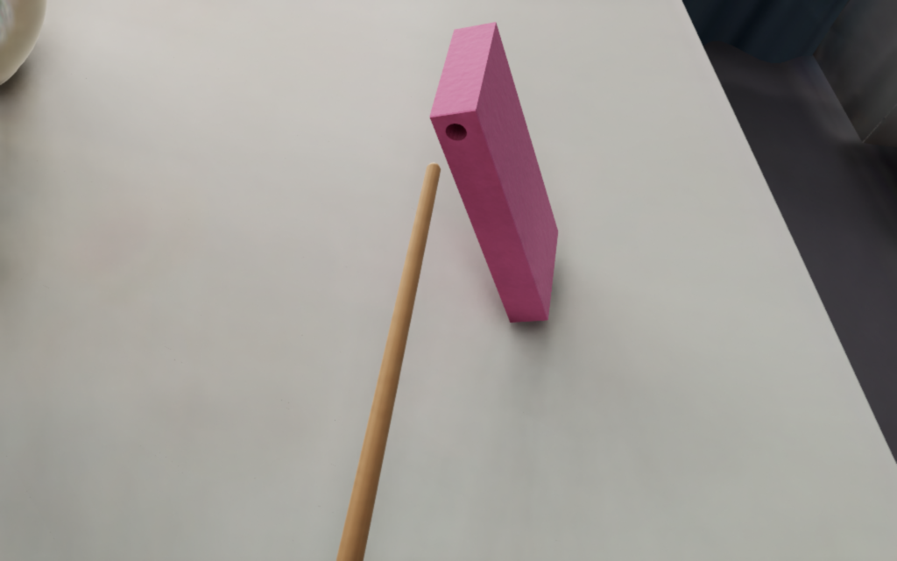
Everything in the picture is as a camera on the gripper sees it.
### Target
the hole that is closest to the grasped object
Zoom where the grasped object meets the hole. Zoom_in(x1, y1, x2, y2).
zoom_in(340, 90, 550, 300)
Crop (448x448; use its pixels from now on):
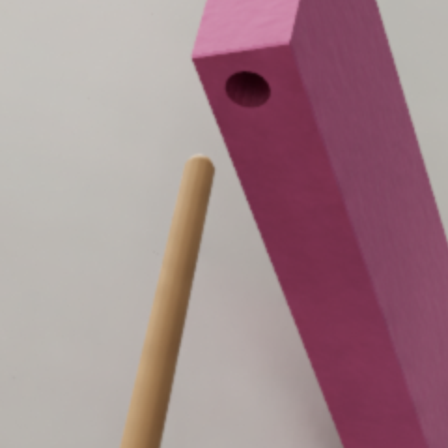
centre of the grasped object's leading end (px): (201, 158)
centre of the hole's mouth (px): (247, 89)
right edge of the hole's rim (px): (270, 95)
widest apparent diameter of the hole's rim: 46 px
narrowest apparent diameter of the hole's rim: 35 px
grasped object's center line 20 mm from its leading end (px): (172, 295)
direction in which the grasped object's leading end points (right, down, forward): [0.16, -0.87, 0.47]
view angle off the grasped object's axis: 54.6 deg
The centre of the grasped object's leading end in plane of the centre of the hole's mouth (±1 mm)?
no
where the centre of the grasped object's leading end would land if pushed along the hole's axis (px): (224, 71)
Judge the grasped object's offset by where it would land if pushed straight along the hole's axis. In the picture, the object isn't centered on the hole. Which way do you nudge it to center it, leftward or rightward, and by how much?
Rightward, 3 mm
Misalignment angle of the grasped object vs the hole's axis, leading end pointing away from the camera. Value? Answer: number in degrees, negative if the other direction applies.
-11.9
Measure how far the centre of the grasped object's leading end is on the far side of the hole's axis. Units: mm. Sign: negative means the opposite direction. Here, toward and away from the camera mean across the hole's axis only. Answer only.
-2
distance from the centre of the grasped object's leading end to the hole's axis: 4 mm
